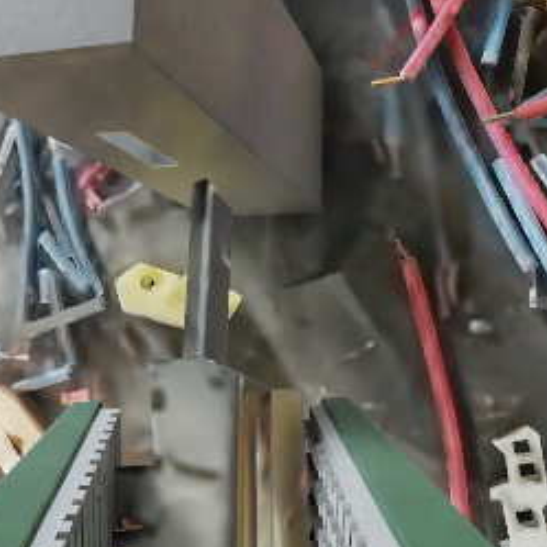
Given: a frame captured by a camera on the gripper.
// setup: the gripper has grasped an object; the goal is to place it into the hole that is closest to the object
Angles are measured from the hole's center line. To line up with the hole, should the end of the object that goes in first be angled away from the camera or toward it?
toward

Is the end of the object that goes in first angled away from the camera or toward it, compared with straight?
away

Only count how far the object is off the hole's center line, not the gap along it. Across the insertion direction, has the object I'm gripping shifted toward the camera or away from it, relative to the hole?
It has shifted toward the camera.

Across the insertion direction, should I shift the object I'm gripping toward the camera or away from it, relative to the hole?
I should shift it away from the camera.

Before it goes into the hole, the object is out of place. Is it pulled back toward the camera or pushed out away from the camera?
Pulled back

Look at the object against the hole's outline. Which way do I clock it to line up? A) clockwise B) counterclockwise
B

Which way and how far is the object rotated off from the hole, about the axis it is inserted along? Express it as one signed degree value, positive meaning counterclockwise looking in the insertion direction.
-4°

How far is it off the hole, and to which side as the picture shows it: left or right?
13.4 mm to the right

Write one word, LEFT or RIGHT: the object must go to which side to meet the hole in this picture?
LEFT

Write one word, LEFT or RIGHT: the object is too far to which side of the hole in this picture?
RIGHT

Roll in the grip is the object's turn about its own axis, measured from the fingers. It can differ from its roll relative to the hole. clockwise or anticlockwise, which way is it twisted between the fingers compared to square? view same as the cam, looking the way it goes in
anticlockwise

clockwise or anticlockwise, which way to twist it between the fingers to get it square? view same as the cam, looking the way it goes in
clockwise
